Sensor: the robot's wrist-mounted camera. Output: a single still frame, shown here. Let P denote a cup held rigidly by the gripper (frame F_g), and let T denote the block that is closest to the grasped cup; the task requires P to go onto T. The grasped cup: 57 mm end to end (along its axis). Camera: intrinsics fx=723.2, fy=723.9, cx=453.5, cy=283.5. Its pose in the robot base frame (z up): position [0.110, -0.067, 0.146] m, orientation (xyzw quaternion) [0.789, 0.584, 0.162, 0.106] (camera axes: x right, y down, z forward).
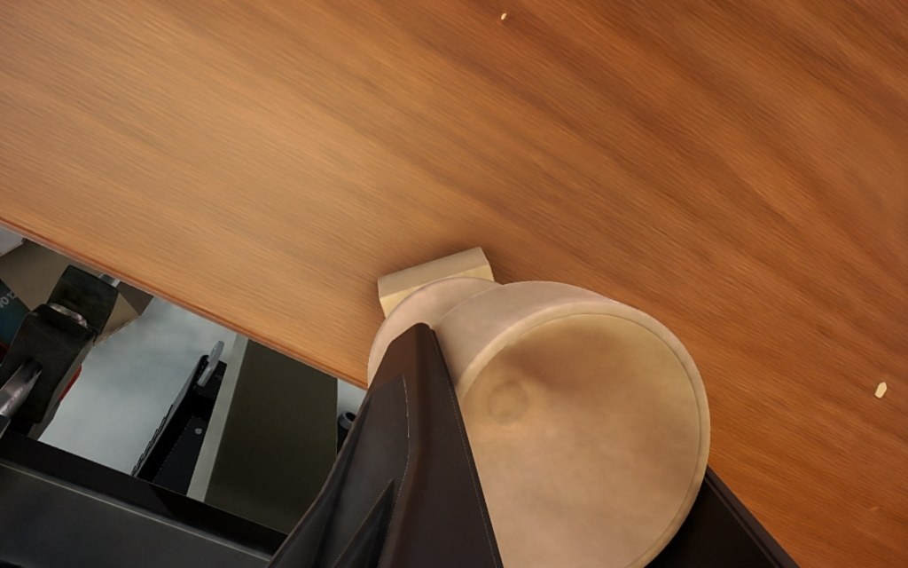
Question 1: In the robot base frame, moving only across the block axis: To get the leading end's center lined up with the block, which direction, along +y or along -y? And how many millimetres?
+y, 0.7 mm
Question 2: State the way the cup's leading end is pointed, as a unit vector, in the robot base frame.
[0.17, -0.25, -0.96]
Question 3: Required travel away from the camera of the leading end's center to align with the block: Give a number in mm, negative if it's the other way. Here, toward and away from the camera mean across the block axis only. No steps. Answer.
+2.9
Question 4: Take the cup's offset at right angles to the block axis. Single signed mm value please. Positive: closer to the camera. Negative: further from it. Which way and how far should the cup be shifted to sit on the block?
-2.9
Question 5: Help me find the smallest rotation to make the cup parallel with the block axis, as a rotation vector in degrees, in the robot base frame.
[14, 10, 0]
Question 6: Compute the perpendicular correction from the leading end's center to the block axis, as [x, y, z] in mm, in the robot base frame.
[2.9, 0.7, 0.0]
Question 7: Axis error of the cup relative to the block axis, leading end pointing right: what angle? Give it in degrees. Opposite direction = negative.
-14
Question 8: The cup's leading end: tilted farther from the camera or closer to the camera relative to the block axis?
Farther
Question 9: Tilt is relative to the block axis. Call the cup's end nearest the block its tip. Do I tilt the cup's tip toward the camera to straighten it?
Yes.
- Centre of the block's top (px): (449, 330)
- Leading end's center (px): (457, 367)
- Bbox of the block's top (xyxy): [377, 263, 517, 394]
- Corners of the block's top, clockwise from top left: (377, 298), (490, 263), (517, 361), (411, 394)
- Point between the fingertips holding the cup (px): (530, 379)
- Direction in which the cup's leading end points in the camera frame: [-0.32, -0.12, 0.94]
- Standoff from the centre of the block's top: 25.5 mm
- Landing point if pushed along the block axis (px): (444, 321)
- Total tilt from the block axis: 17°
